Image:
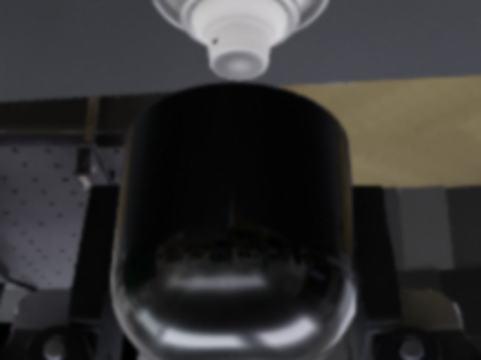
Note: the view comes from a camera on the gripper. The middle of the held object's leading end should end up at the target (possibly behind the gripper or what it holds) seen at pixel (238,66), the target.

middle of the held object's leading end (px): [236, 155]
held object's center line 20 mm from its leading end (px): [235, 229]
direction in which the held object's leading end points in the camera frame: [-0.01, -0.78, 0.62]
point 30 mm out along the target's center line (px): [237, 172]
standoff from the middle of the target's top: 27.1 mm
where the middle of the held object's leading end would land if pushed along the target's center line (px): [238, 58]
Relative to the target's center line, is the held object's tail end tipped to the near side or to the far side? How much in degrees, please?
near side, 9°
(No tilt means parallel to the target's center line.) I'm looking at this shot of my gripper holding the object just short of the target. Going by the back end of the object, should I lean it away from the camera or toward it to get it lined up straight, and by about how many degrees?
Away from the camera, 9°
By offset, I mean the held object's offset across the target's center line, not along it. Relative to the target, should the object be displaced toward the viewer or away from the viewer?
Away from the viewer
